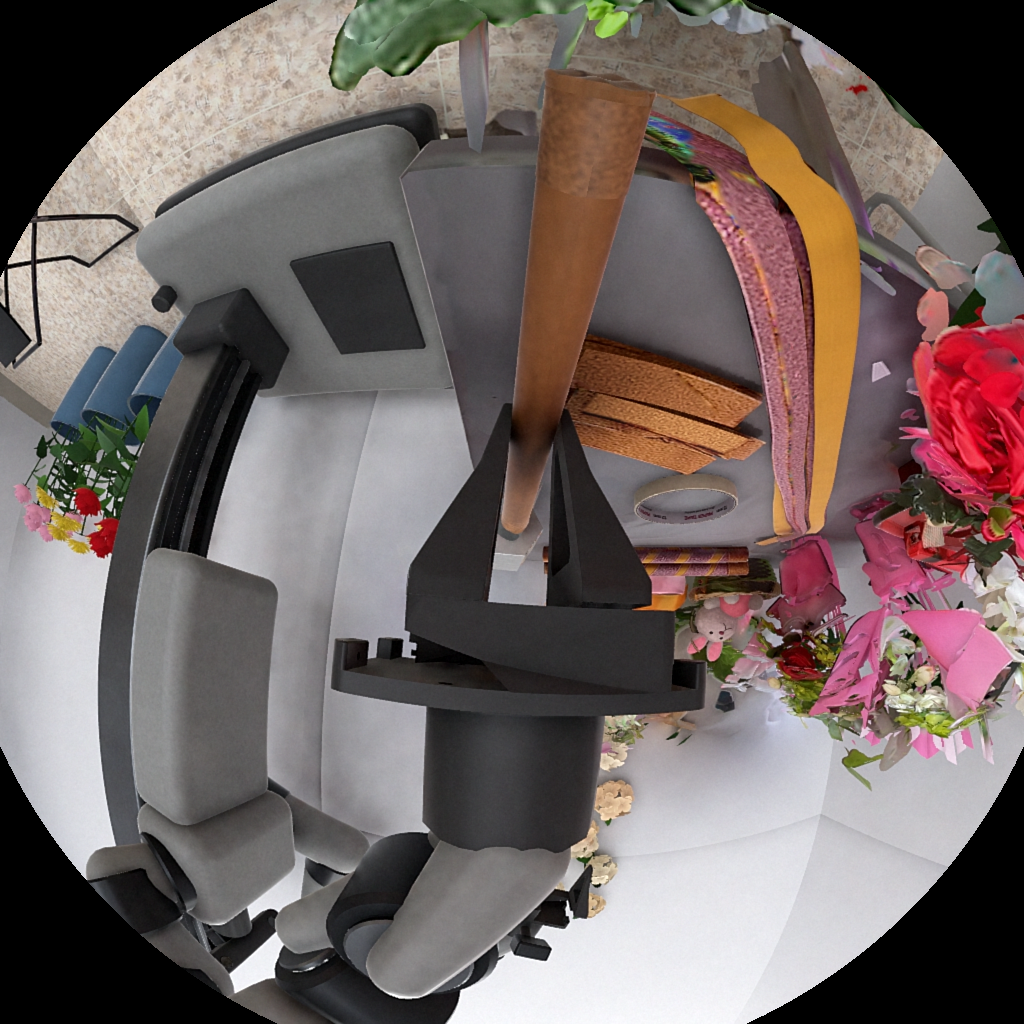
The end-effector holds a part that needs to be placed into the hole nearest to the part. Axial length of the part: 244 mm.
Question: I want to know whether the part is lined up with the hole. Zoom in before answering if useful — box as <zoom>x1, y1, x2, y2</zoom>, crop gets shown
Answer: <zoom>470, 480, 570, 580</zoom>
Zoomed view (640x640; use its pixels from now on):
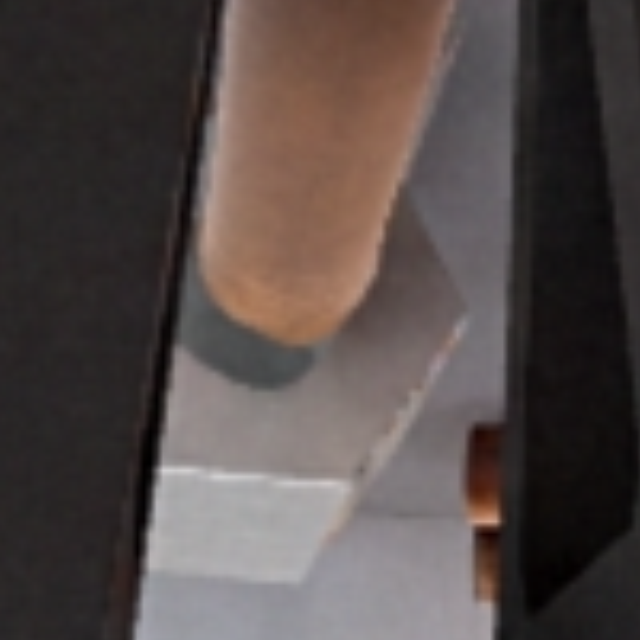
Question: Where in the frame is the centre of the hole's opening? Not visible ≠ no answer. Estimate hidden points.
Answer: [255, 294]
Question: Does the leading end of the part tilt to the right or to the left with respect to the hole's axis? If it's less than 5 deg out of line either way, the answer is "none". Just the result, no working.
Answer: none
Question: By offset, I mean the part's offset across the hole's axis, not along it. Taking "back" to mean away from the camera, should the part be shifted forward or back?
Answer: forward
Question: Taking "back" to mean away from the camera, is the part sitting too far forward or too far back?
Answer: too far back
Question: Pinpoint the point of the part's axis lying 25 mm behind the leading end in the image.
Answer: [303, 182]
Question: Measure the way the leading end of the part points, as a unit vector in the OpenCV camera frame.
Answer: [-0.05, 0.31, 0.95]
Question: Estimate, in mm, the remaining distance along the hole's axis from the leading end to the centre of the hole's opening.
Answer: 2.4 mm
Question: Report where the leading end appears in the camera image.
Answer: [288, 257]
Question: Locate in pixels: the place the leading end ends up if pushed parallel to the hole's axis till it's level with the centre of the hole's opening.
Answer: [286, 264]
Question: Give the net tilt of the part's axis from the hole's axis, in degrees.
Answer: 1
